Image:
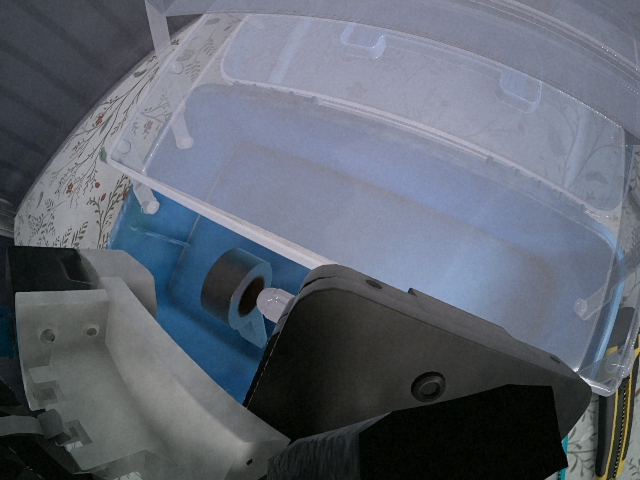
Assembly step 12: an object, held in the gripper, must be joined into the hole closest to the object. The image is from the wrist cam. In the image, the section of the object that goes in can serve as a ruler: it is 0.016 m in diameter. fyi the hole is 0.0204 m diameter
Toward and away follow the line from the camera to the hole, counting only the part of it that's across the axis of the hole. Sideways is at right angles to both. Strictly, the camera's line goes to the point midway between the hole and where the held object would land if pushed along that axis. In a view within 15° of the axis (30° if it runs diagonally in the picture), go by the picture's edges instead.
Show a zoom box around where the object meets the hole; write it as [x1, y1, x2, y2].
[210, 250, 310, 350]
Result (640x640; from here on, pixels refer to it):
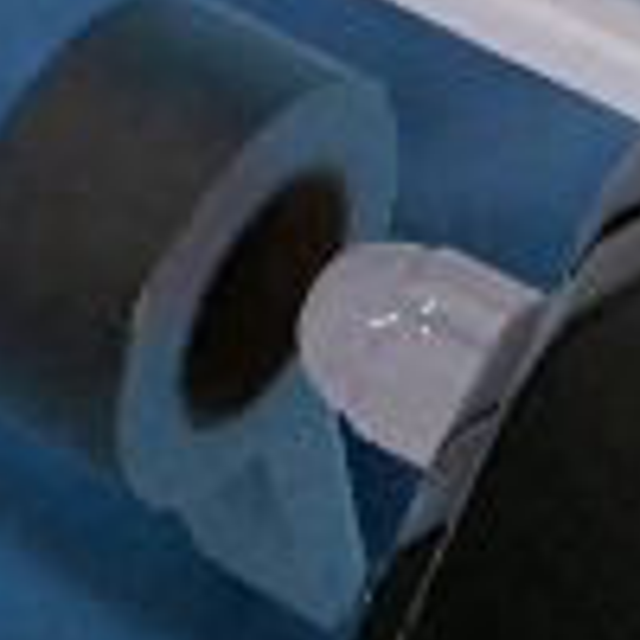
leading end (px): x=312, y=293
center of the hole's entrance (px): x=267, y=298
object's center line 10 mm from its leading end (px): x=425, y=350
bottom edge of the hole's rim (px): x=204, y=416
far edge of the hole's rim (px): x=311, y=321
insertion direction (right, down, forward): [-0.88, -0.38, 0.28]
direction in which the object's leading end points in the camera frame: [-0.90, -0.42, 0.11]
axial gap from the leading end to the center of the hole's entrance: 2 mm
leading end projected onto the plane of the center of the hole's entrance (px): x=294, y=283

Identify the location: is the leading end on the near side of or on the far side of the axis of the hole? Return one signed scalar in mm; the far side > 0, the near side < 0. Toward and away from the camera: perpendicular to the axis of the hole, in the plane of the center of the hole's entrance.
3

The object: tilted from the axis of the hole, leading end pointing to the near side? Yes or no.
yes

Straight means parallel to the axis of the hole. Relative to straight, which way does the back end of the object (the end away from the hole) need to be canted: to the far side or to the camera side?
Camera side
